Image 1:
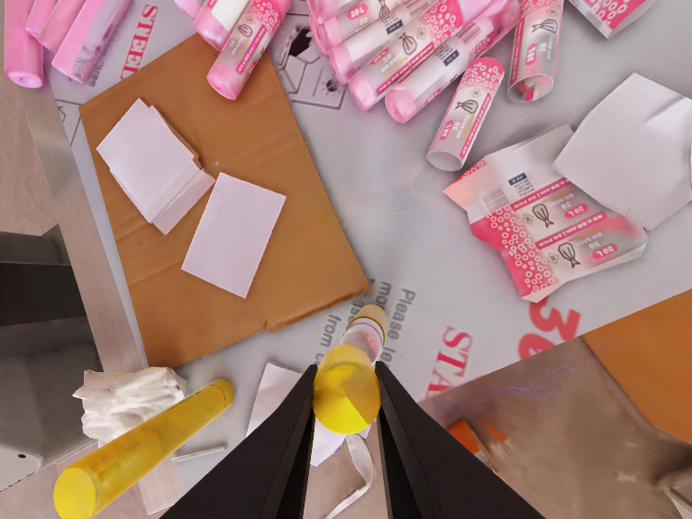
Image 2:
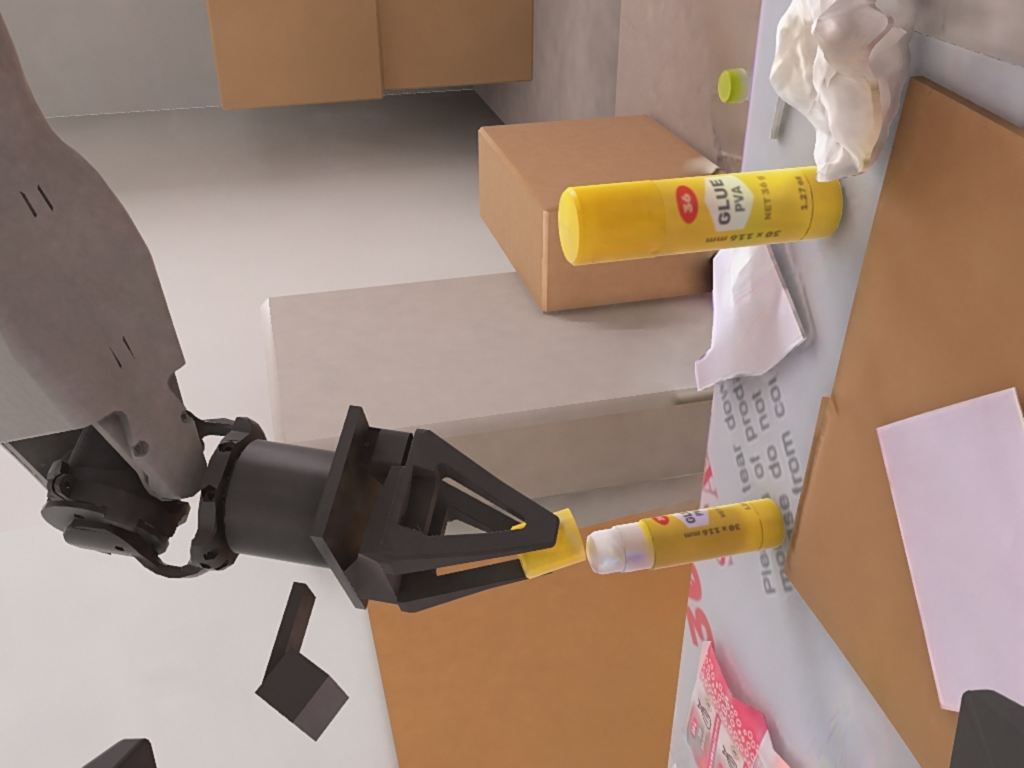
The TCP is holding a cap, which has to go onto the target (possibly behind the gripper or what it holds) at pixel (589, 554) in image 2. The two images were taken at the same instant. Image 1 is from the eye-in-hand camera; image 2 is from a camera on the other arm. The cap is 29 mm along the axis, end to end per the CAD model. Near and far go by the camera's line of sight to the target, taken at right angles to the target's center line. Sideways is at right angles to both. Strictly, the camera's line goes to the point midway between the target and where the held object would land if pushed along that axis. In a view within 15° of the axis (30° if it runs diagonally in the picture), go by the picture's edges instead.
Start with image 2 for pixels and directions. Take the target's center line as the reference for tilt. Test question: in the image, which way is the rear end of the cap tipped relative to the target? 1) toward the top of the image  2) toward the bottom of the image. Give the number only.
2
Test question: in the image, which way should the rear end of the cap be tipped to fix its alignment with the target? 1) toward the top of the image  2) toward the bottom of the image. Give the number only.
1
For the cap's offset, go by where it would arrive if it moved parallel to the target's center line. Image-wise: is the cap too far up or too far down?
Too far up
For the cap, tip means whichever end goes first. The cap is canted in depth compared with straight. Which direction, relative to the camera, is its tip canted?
Toward the camera
